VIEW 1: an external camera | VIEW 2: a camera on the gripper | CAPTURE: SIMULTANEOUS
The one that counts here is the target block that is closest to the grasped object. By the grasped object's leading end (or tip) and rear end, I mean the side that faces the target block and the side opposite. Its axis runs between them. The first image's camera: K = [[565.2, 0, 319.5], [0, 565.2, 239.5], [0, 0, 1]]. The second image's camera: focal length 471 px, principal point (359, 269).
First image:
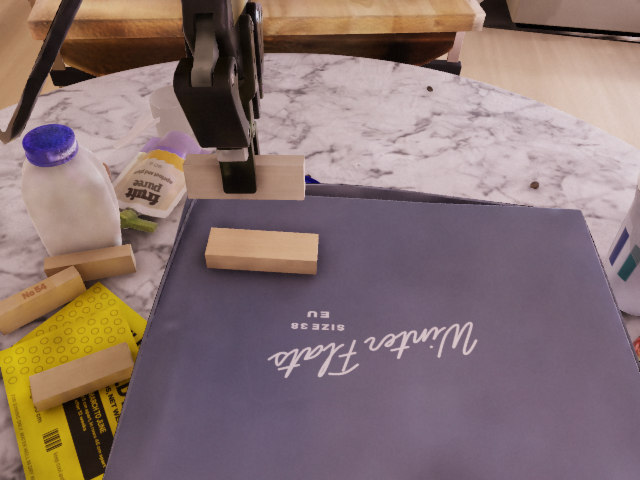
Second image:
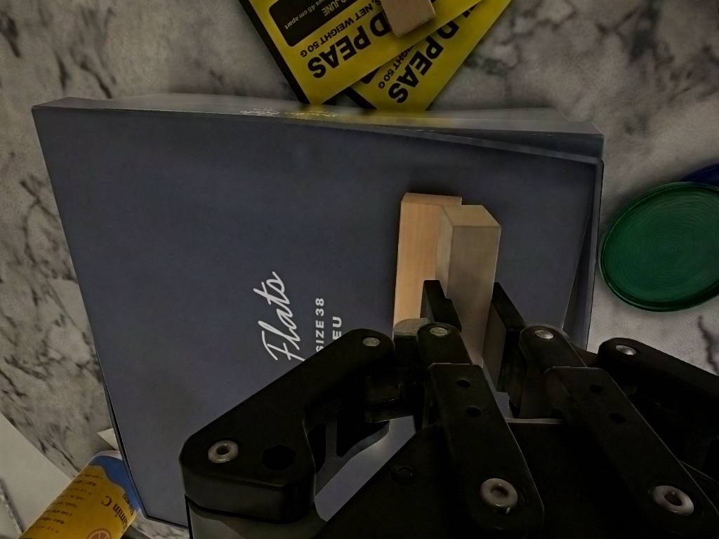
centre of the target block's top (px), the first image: (262, 243)
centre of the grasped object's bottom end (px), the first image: (247, 193)
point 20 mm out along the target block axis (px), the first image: (261, 223)
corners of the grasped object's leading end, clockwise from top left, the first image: (192, 187), (305, 188), (304, 200), (187, 199)
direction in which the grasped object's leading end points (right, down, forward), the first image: [0.00, 0.80, 0.60]
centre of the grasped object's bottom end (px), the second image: (452, 301)
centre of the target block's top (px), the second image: (423, 283)
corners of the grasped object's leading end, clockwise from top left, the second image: (440, 204), (483, 204), (462, 385), (426, 384)
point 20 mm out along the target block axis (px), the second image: (418, 304)
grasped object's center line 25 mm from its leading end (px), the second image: (464, 335)
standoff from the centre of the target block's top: 34 mm
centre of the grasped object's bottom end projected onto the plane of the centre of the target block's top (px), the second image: (455, 265)
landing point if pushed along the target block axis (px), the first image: (250, 228)
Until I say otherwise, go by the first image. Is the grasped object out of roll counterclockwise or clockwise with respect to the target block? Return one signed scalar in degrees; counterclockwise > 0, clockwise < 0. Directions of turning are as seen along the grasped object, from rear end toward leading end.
1
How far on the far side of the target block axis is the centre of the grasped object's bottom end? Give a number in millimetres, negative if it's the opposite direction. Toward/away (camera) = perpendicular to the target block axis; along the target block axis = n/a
15
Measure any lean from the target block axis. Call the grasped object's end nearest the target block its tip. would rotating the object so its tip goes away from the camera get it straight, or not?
yes
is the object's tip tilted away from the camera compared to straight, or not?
no
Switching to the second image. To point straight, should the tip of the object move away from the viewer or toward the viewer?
toward
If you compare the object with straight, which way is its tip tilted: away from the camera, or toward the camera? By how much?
Away from the camera, 3 degrees
